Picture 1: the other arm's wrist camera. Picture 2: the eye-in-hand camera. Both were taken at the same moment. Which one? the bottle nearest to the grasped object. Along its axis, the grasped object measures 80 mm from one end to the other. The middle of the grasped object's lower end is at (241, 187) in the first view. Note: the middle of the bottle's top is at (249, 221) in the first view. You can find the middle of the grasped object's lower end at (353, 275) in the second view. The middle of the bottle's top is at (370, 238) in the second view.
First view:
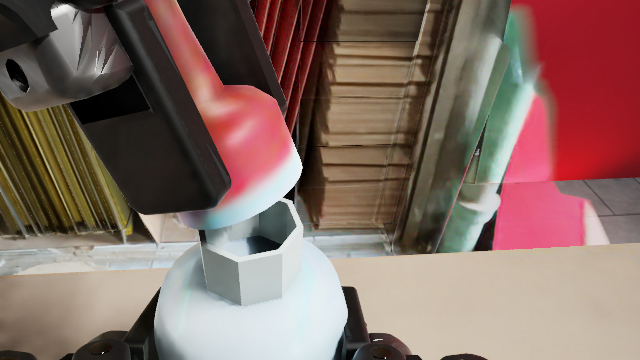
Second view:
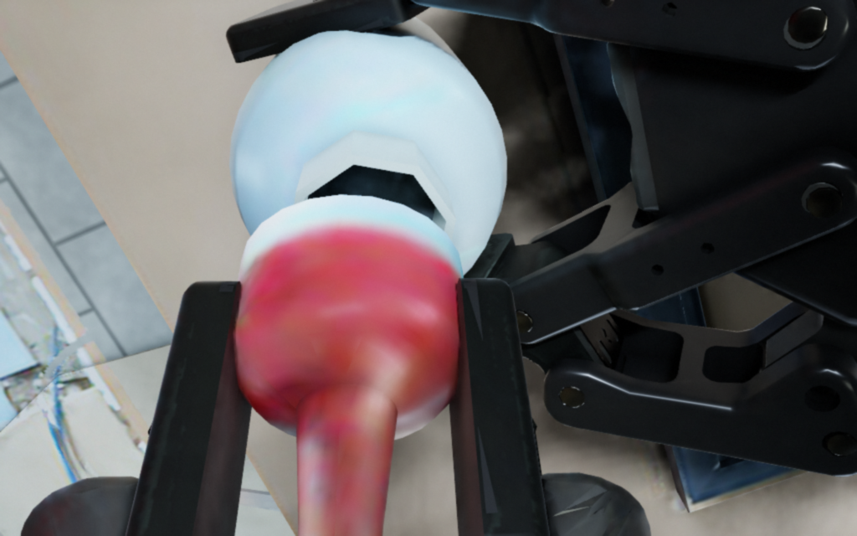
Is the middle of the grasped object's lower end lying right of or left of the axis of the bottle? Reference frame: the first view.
Left
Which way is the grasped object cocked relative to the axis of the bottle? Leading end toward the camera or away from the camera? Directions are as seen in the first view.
Toward
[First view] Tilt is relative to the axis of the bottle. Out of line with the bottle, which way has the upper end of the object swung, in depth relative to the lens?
Away from the lens
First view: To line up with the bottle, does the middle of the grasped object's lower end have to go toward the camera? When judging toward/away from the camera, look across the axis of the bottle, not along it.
Yes
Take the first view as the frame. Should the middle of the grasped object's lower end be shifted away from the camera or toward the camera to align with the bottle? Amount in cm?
0.35 cm toward
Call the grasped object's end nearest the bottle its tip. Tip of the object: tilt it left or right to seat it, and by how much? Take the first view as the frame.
Left by 19°
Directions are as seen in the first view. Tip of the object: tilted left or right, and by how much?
Right by 19°
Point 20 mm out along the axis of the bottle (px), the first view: (244, 152)
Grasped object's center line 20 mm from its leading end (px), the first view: (204, 110)
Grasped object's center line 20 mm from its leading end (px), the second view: (348, 392)
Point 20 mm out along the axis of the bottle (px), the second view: (371, 294)
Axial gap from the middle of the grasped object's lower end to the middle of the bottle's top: 0.78 cm
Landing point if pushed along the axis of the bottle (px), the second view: (354, 255)
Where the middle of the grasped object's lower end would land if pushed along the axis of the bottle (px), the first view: (242, 212)
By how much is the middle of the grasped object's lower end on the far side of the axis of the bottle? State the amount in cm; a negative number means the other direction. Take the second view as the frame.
0.28
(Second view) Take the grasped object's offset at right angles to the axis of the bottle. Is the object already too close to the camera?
No
